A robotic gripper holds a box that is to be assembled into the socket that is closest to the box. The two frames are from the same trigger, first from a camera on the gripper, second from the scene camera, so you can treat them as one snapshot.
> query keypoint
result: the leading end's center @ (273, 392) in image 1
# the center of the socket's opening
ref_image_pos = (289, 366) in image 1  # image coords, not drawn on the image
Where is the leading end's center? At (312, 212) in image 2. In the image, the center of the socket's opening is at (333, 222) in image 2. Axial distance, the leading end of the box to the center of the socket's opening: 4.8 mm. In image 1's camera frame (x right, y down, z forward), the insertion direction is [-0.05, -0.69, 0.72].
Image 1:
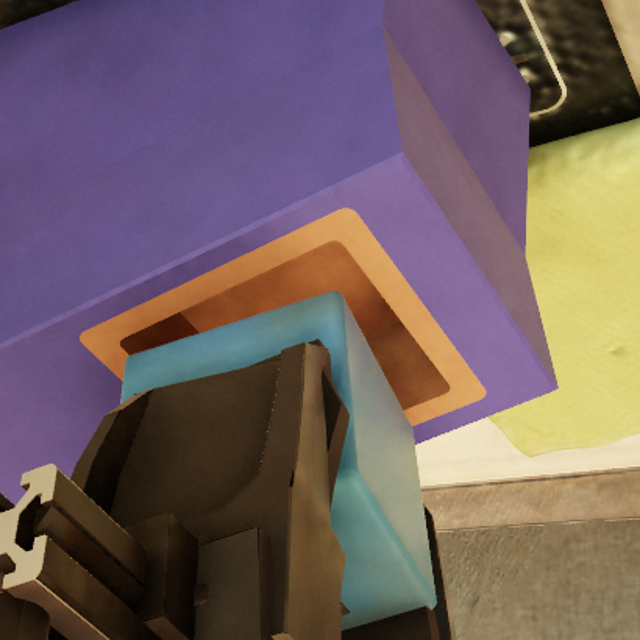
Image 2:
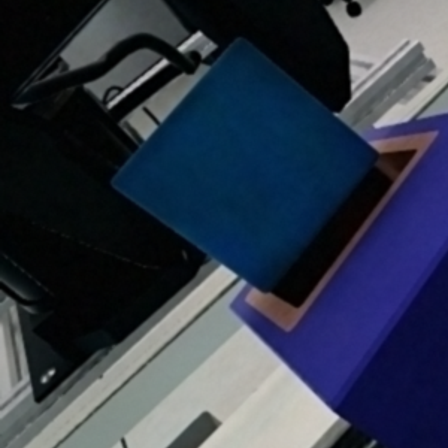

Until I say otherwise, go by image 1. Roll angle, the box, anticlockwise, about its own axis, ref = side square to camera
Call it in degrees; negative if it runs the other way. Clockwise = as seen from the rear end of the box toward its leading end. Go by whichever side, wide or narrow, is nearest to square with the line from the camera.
22
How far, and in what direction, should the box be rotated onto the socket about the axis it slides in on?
8 degrees counterclockwise
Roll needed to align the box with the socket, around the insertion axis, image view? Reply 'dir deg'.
ccw 8
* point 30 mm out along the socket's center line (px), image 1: (296, 548)
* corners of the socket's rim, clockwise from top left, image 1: (114, 340), (338, 237), (453, 390), (248, 472)
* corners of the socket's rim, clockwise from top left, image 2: (361, 155), (420, 147), (297, 310), (259, 286)
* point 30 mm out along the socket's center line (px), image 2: (200, 117)
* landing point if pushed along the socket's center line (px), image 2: (332, 227)
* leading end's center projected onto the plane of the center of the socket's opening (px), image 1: (273, 366)
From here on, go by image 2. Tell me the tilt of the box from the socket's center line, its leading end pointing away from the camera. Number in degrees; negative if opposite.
0
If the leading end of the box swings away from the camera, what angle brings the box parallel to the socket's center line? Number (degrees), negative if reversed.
0
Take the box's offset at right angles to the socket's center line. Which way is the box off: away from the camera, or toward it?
toward
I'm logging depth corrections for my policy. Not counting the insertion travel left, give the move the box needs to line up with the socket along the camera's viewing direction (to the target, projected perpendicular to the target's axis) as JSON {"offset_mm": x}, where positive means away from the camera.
{"offset_mm": 2.0}
